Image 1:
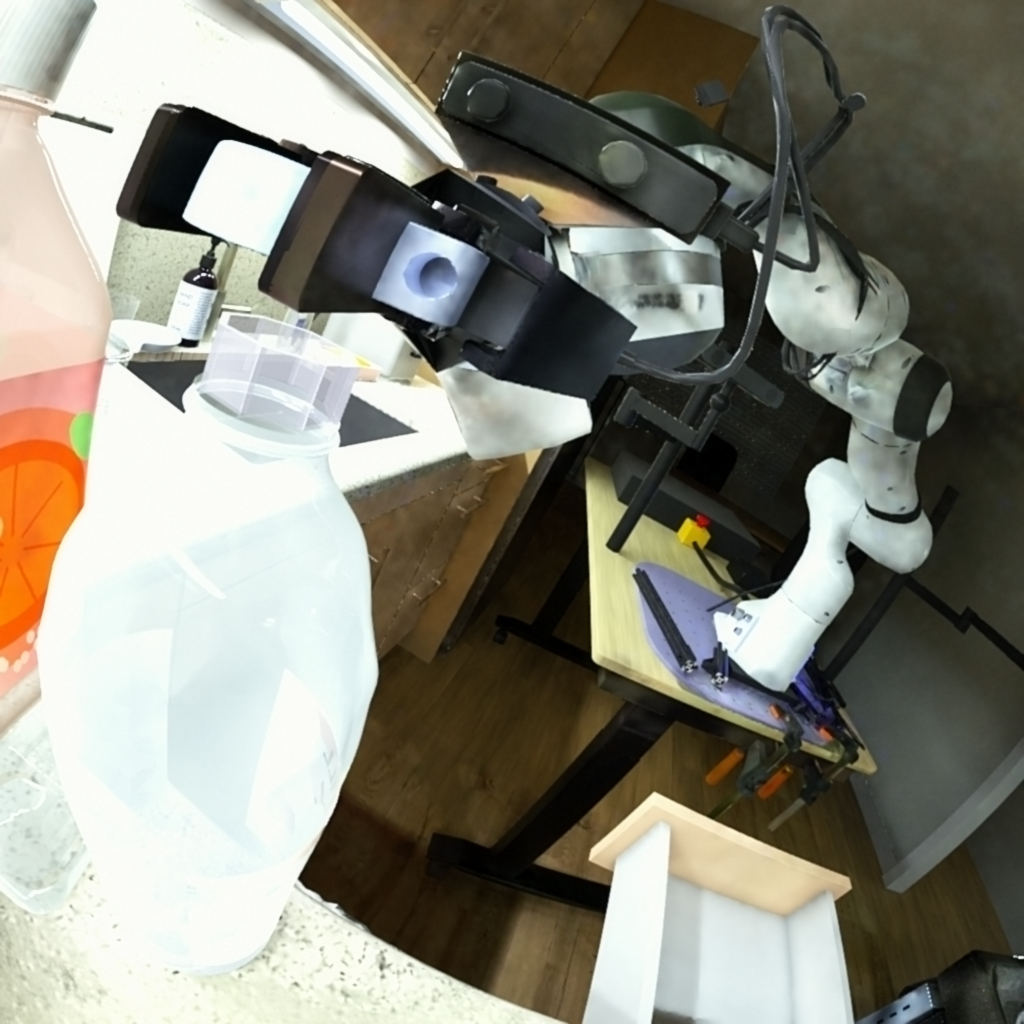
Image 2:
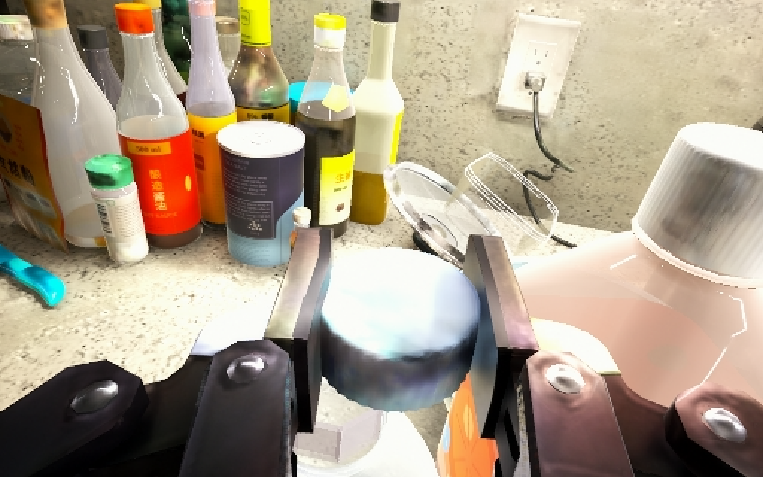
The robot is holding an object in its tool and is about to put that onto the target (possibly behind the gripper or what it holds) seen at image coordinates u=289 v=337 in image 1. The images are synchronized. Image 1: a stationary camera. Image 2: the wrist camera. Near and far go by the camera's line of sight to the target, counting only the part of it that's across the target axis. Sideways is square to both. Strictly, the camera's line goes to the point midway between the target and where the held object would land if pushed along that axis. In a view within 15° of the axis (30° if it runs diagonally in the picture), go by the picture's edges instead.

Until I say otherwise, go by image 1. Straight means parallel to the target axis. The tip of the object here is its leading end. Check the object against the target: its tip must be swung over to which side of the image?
Right
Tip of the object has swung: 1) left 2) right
1
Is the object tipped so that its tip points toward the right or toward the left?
Its tip points toward the left.
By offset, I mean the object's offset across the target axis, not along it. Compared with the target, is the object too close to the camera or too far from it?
Too far
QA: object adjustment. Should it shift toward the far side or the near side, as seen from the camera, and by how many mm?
Near side, 7.3 mm
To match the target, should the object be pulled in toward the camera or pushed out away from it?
Pulled in
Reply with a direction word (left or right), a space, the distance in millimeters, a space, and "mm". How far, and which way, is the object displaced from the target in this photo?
left 9.9 mm
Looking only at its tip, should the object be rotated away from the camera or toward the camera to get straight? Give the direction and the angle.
Toward the camera, 2°
